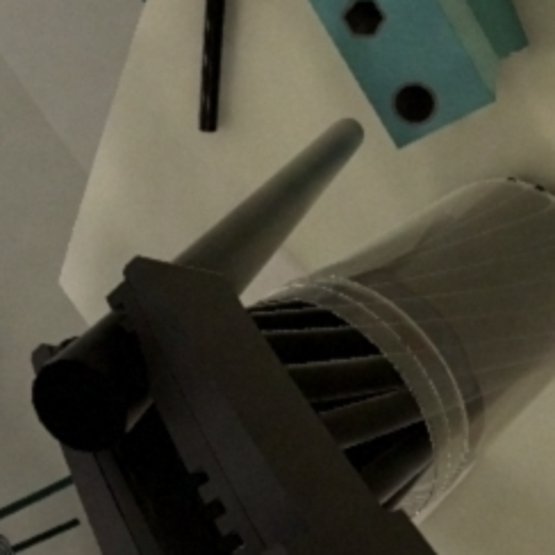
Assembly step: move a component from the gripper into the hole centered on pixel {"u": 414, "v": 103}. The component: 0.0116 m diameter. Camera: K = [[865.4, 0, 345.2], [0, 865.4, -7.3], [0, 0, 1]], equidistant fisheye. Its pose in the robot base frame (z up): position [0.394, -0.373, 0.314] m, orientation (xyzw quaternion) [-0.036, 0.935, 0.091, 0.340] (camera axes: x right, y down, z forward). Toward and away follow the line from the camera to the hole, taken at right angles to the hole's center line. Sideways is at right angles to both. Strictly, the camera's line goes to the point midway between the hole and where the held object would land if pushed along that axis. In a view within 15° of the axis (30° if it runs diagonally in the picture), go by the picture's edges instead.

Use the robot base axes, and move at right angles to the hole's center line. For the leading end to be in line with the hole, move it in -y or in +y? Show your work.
Move right ≈ 16.4 mm, along [-0.81, 0.37, -0.46]
Move away from the camera ≈ -12.1 mm, along [0.33, 0.93, 0.16]
y: 16.4 × 0.37 + -12.1 × 0.93 = -5.2 mm
Final answer: -y
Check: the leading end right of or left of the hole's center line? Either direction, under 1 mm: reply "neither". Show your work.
Leading end at x=346, y=134, hole at x=414, y=103
Gap along the axis ≈ 19.4 mm
Pushed straight in, it lands at x=357, y=114
Its miss has a component of 47.8 px left
Scale that way ≈ 2.92 px/mm
Offset = 47.8 / 2.92 = 16.4 mm
Final answer: Left
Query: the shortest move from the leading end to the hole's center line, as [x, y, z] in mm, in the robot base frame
[-17.2, -5.2, -9.4]
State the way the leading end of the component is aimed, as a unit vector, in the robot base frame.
[0.51, 0.20, -0.84]
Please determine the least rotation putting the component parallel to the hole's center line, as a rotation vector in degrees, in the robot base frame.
[-11, 2, -6]
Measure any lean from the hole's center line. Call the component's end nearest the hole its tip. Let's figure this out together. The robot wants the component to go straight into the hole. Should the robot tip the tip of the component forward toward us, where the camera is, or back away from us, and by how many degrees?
Forward toward us, 13 degrees.
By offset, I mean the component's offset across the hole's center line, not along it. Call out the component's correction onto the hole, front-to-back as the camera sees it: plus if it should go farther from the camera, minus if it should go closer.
-12.1 mm
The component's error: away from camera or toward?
Away from the camera.
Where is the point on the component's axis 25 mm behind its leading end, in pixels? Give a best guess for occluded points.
x=334, y=147
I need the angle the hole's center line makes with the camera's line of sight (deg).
20
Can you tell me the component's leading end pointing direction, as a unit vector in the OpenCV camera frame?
[0.15, 0.01, 0.99]
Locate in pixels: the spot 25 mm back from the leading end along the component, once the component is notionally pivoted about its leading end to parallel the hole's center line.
x=330, y=165
